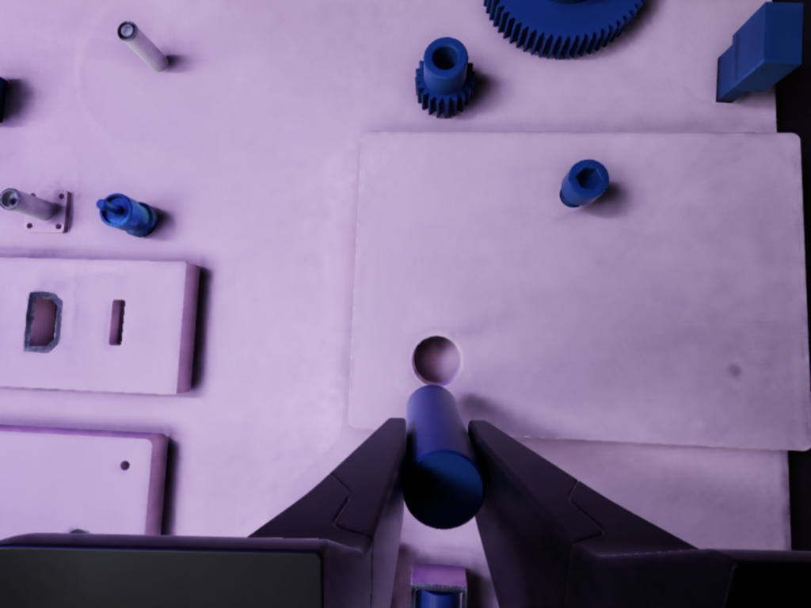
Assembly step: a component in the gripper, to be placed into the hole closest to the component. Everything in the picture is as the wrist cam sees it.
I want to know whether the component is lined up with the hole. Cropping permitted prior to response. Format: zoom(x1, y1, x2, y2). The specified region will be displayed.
zoom(330, 320, 550, 540)
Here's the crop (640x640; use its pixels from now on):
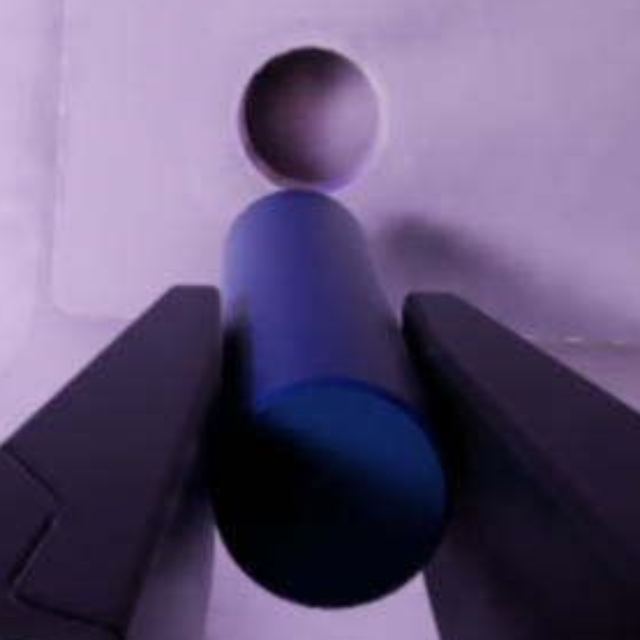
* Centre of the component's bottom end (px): (296, 262)
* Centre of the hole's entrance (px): (312, 120)
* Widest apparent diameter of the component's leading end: 151 px
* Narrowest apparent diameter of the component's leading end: 147 px
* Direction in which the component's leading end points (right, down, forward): [0.01, -0.07, 1.00]
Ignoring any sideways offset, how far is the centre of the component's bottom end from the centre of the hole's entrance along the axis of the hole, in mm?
Can't tell exactly when looking along the axis: about 9 to 25 mm. A look from the side would help.
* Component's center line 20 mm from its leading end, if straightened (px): (295, 298)
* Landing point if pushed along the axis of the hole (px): (296, 242)
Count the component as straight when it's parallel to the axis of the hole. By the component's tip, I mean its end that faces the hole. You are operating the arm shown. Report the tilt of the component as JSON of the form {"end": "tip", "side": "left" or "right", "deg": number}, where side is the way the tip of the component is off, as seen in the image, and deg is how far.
{"end": "tip", "side": "left", "deg": 3}
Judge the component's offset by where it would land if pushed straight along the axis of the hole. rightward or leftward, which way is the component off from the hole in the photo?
leftward
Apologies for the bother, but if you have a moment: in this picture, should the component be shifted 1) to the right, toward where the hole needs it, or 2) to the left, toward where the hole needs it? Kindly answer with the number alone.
1
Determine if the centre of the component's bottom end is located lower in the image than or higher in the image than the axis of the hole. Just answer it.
Lower
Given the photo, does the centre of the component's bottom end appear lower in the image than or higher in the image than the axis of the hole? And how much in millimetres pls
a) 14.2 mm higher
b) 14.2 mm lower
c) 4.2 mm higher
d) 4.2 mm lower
b
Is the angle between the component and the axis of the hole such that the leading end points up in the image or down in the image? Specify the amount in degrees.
9° up
